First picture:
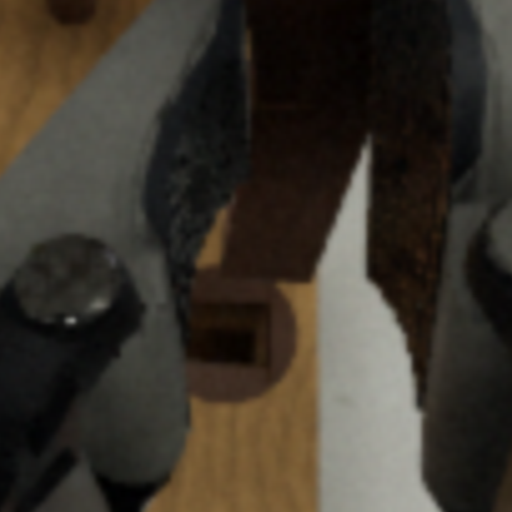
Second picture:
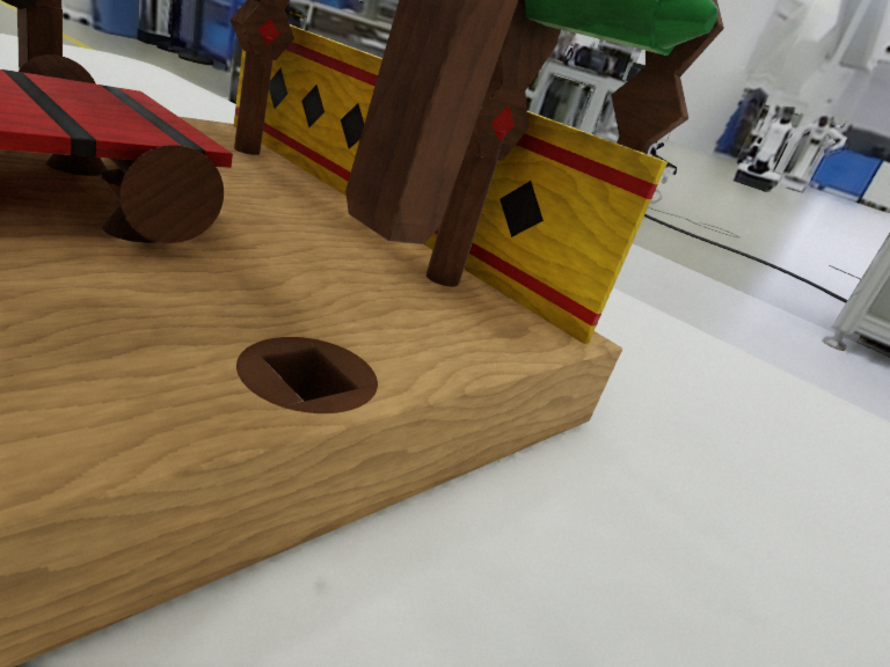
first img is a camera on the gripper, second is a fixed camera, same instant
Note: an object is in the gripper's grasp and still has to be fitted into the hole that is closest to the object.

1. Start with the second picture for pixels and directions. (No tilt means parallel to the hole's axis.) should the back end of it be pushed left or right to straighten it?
left

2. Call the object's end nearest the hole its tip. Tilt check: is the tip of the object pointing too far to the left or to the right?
left

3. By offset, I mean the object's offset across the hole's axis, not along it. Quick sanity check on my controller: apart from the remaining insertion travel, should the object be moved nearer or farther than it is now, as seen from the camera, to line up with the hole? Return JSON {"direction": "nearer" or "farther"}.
{"direction": "nearer"}

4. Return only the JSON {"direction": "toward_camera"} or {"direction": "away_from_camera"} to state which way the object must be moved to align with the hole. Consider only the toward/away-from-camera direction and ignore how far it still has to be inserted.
{"direction": "toward_camera"}

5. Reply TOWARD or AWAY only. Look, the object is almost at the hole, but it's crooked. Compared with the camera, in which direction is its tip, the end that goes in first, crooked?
TOWARD

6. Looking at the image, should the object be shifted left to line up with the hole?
Yes

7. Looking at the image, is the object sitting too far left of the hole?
No
